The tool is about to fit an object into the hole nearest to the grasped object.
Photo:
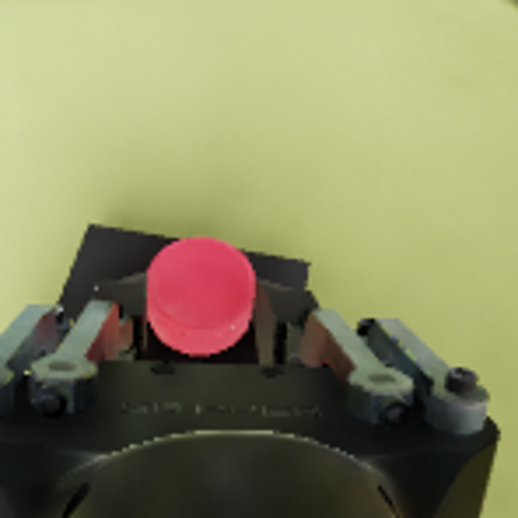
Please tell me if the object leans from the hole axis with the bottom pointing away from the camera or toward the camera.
Away
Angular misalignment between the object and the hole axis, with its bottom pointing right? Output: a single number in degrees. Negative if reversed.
-1
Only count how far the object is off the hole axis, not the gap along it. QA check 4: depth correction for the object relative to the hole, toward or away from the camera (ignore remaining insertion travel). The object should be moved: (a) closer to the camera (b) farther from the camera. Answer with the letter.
b
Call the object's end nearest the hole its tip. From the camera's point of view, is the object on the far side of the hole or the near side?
The near side
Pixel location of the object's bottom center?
[199, 311]
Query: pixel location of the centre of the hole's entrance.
[197, 306]
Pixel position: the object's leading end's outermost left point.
[148, 309]
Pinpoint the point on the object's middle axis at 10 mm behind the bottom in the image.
[200, 295]
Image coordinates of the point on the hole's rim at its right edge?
[253, 307]
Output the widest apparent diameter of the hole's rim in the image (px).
113
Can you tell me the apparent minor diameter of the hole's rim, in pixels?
92
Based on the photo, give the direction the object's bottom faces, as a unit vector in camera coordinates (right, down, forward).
[0.02, 0.55, 0.84]
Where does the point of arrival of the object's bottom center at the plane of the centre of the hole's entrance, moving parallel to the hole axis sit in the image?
[199, 314]
